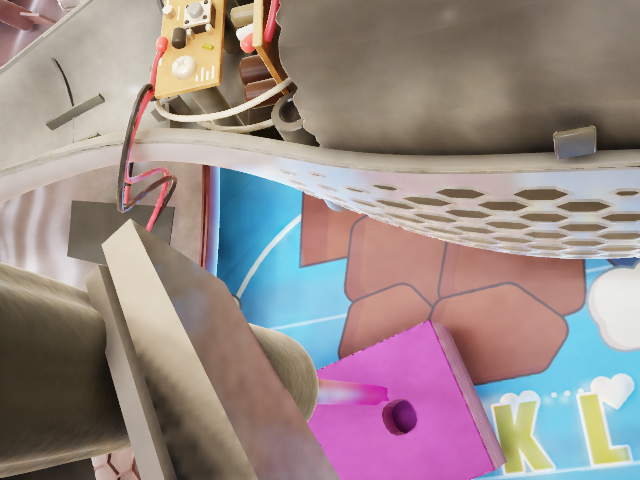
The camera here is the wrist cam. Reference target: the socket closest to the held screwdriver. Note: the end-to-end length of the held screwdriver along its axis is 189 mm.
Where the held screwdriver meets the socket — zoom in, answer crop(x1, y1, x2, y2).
crop(330, 340, 450, 460)
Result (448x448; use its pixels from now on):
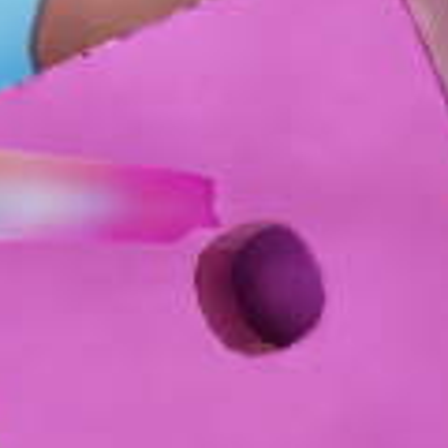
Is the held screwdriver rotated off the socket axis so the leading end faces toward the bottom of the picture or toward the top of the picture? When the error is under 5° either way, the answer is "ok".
ok
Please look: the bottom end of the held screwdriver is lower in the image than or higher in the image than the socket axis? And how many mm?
5.3 mm higher
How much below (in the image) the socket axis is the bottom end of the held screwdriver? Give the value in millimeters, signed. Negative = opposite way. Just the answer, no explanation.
-5.3
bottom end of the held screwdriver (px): (208, 208)
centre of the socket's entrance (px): (258, 287)
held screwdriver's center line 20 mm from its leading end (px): (125, 202)
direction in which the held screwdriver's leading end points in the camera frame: [0.34, 0.21, 0.92]
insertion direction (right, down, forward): [0.34, 0.19, 0.92]
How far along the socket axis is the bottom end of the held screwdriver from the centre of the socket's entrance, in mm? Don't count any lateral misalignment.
Hard to tell when looking along the axis: about 0 to 13 mm. A side view would settle it.
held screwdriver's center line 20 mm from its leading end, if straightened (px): (123, 208)
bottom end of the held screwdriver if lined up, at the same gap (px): (245, 289)
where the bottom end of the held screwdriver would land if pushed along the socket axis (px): (222, 208)
